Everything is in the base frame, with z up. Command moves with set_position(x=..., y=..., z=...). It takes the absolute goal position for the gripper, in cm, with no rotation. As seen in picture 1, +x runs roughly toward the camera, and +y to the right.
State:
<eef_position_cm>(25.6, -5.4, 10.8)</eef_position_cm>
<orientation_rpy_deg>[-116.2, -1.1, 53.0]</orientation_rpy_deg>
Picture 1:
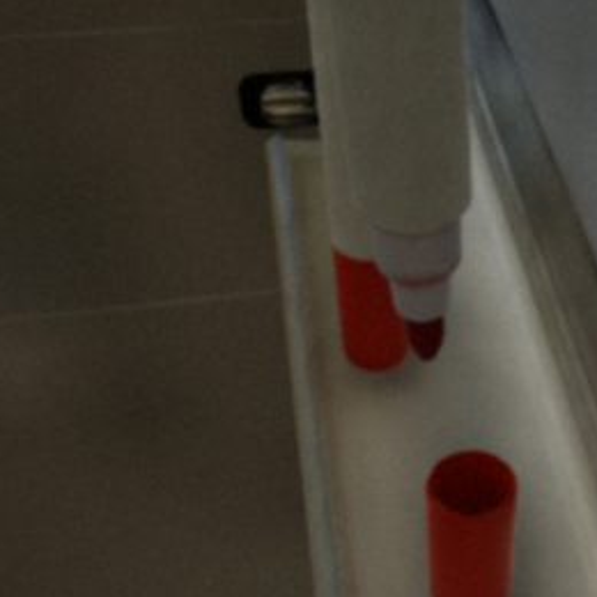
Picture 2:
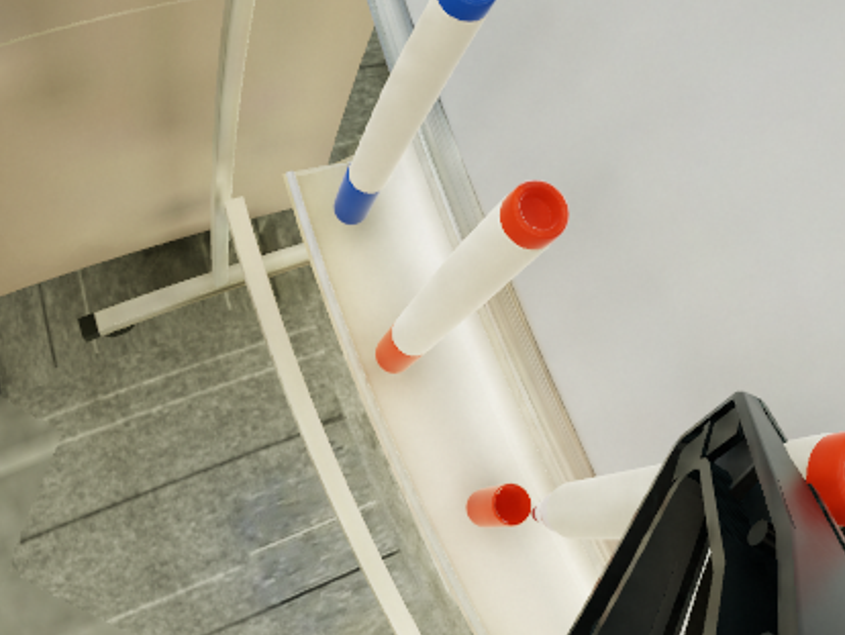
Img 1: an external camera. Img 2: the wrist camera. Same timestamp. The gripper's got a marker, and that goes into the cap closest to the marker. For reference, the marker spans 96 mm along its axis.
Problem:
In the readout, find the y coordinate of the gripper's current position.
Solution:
-5.4
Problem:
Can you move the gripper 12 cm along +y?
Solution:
set_position(x=25.6, y=6.6, z=10.8)
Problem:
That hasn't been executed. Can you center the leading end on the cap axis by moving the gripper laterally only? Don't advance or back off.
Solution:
set_position(x=25.3, y=-5.0, z=10.8)
